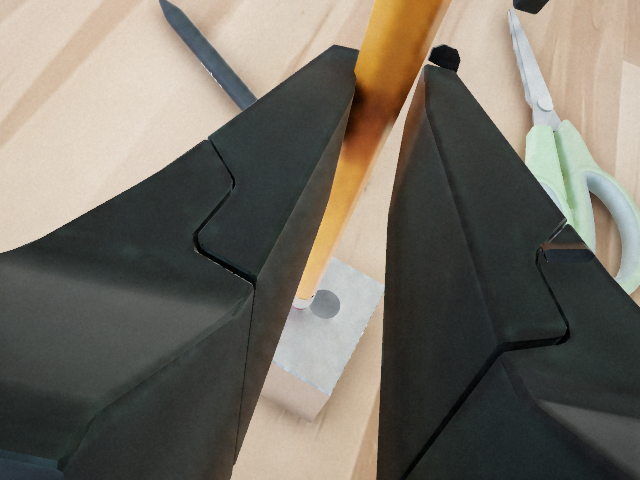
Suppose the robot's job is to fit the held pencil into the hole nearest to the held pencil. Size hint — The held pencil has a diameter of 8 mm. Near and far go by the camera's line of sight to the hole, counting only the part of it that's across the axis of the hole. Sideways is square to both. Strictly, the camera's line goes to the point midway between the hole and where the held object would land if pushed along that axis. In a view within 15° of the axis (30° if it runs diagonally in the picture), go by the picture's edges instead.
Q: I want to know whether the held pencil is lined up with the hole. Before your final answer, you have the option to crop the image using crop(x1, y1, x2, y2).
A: crop(210, 190, 370, 350)
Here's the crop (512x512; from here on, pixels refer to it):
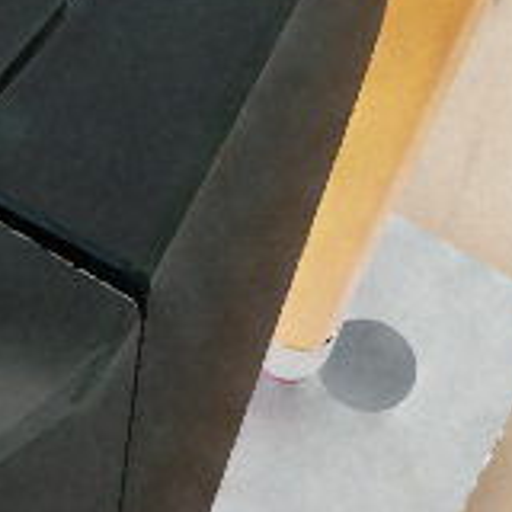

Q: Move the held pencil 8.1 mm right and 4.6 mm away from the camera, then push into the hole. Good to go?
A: No. Tilt the held pencil's top 15° away from the camera, pivoting on its lower end. Then make that move, and push it straight in.

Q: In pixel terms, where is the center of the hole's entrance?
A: x=366, y=364

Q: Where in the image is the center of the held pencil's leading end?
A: x=286, y=354

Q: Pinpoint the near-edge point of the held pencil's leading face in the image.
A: x=273, y=383

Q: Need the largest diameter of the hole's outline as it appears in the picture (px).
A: 103 px

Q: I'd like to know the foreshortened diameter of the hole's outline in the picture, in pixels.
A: 90 px

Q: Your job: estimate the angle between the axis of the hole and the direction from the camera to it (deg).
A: 29°

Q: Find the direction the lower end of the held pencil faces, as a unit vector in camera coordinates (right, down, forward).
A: [-0.11, 0.31, 0.94]

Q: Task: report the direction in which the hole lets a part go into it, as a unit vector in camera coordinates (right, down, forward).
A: [-0.21, 0.52, 0.83]

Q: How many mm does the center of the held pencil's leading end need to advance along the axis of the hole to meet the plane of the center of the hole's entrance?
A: 3.3 mm

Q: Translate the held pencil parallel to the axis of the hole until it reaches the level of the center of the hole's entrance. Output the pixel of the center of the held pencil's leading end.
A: x=281, y=367

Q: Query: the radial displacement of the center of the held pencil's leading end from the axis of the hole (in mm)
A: 9.3 mm
